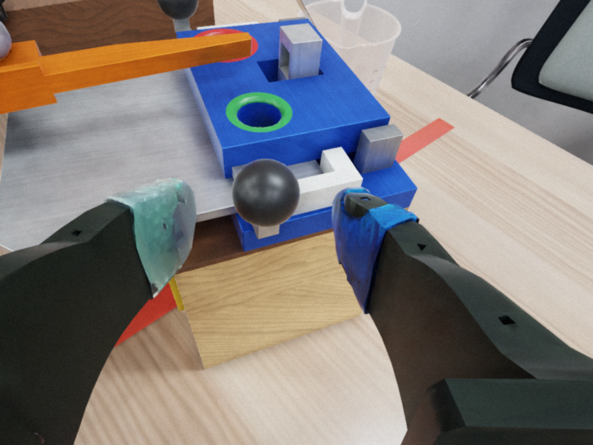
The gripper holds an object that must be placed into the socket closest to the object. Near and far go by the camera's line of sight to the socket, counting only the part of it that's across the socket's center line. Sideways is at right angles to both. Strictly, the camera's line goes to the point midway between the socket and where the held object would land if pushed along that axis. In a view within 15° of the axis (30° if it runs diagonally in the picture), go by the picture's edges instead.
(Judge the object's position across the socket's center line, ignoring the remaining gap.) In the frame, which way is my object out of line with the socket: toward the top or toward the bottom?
top
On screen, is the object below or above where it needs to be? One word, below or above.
above
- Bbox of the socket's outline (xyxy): [280, 43, 289, 78]
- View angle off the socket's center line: 71.2°
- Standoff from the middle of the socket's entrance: 16.4 mm
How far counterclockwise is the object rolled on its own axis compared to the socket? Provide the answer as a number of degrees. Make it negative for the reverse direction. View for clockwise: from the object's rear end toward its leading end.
-6.0
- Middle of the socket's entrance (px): [285, 60]
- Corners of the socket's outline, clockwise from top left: [282, 43], [289, 54], [288, 78], [280, 66]
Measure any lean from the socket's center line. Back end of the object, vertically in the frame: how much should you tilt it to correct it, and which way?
3.4°, up
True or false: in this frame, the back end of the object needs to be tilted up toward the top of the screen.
True
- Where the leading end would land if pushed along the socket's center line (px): [286, 39]
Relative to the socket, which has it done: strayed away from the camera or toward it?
toward
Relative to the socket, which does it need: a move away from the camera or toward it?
away
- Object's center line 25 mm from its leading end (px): [192, 54]
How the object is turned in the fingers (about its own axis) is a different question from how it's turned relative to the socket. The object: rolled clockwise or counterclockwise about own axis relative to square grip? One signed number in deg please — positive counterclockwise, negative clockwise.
-0.8
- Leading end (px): [250, 43]
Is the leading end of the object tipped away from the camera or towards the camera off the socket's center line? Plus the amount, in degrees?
5.6° away
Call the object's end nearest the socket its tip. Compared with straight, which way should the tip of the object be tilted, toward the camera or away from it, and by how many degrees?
Toward the camera, 5.6°
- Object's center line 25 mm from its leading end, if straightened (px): [190, 50]
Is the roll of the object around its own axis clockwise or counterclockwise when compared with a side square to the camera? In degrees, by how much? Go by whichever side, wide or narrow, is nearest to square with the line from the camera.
34.8° clockwise
